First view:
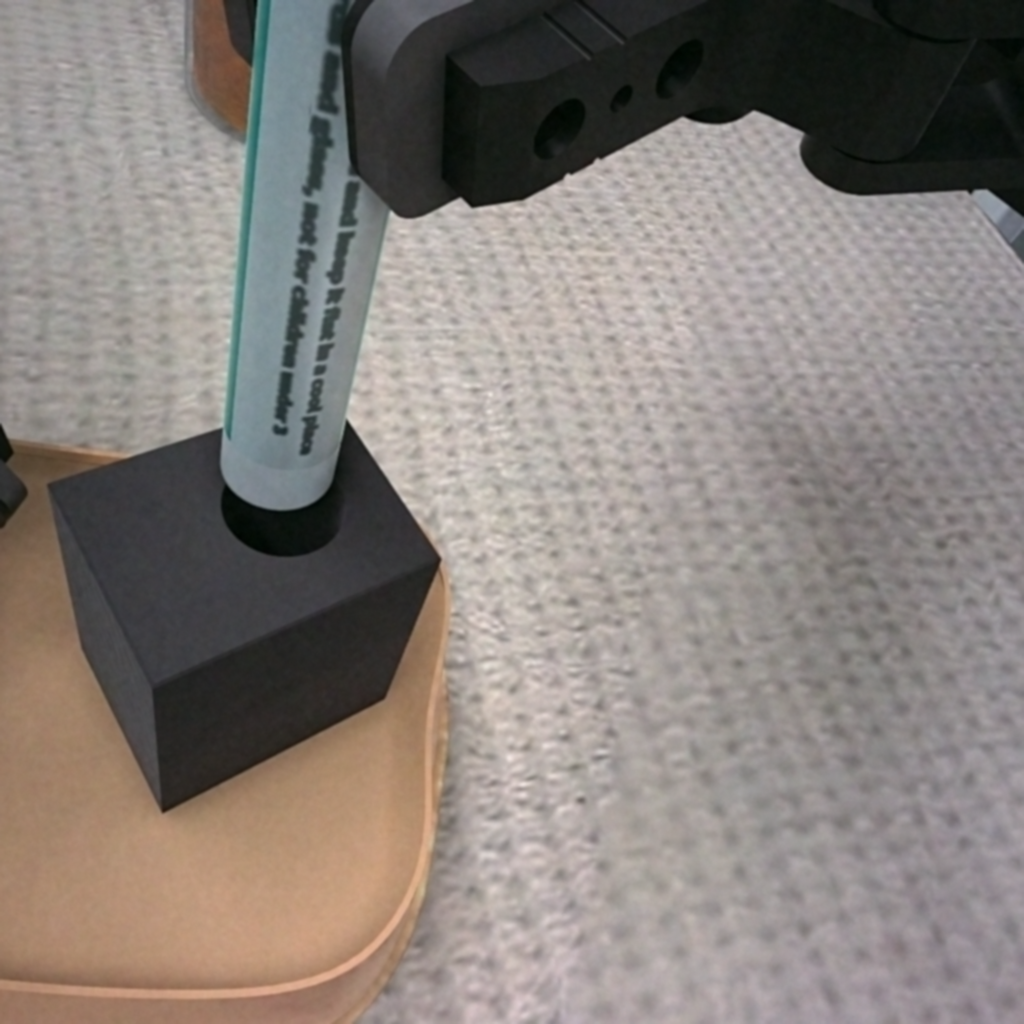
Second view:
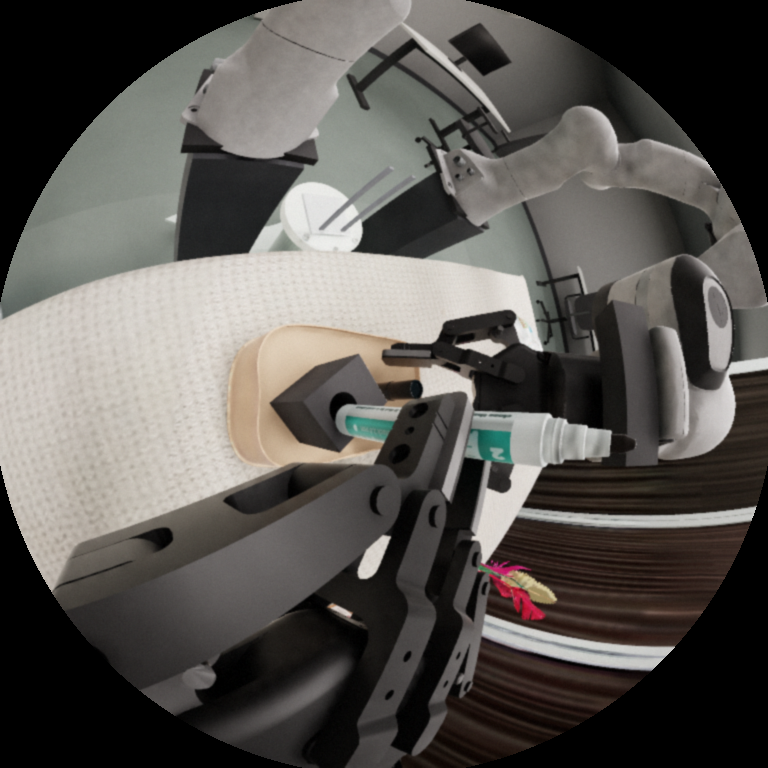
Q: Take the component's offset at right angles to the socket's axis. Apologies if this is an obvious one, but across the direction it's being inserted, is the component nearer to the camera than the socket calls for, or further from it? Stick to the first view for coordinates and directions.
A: further
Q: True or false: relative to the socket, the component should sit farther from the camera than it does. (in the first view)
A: False
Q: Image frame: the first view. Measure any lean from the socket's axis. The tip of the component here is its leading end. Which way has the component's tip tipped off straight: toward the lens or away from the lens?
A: Toward the lens, by 2.8°.
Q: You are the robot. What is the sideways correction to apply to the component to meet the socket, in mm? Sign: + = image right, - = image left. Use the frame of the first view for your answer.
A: +1.7 mm
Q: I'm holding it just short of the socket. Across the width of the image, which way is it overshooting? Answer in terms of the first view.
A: To the left.
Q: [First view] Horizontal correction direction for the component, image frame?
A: right
